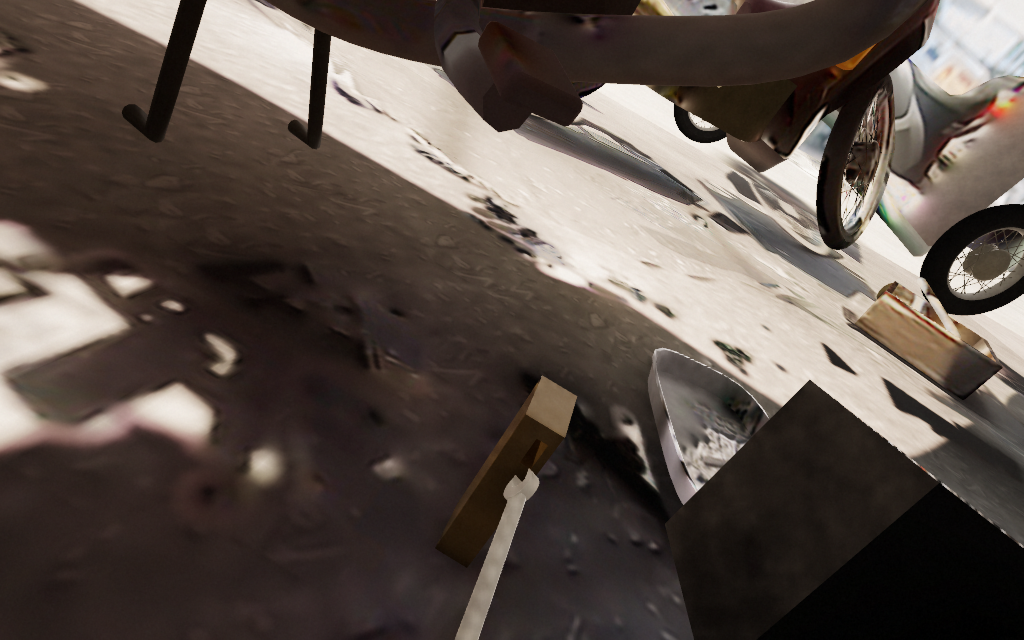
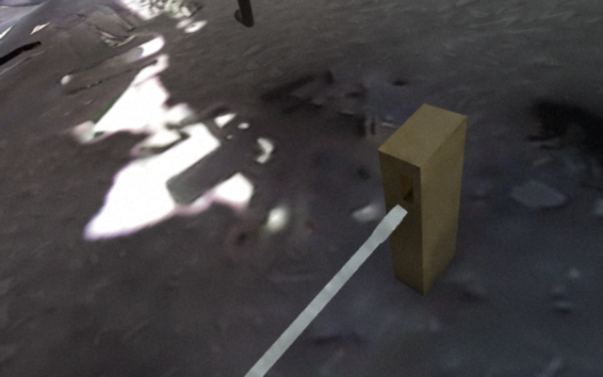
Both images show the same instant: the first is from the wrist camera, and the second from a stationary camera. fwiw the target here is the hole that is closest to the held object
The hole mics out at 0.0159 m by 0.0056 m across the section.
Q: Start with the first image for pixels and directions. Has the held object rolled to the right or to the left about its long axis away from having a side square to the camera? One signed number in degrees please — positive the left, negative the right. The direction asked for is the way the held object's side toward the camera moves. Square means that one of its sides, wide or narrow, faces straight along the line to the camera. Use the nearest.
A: -35
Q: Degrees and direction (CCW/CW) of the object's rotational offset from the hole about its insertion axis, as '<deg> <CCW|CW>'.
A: 23 CW
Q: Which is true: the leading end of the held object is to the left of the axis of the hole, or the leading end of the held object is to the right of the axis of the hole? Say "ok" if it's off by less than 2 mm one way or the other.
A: ok
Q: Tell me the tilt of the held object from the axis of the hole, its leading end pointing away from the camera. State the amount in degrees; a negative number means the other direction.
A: 0
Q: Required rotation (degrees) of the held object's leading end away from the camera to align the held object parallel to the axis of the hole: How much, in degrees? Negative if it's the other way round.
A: 0
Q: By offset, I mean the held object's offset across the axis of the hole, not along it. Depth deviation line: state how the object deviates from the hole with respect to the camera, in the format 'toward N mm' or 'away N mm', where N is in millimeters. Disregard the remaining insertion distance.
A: away 6 mm
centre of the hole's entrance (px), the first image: (533, 454)
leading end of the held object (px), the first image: (525, 475)
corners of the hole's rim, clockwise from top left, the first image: (536, 438), (548, 445), (530, 469), (519, 462)
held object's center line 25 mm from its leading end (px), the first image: (510, 518)
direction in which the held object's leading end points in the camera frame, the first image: [0.26, -0.39, 0.88]
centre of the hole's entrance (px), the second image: (407, 189)
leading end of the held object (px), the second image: (400, 212)
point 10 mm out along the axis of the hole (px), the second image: (392, 205)
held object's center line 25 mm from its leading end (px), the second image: (361, 255)
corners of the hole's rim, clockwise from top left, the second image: (399, 173), (412, 178), (413, 204), (402, 199)
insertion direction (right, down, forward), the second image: [0.68, -0.64, 0.37]
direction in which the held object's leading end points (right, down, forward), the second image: [0.68, -0.63, 0.37]
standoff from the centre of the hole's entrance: 7 mm
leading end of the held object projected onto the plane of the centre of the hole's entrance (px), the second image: (410, 200)
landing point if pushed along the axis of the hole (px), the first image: (529, 464)
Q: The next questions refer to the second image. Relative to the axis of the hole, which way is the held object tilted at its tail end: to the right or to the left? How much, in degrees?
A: 0°
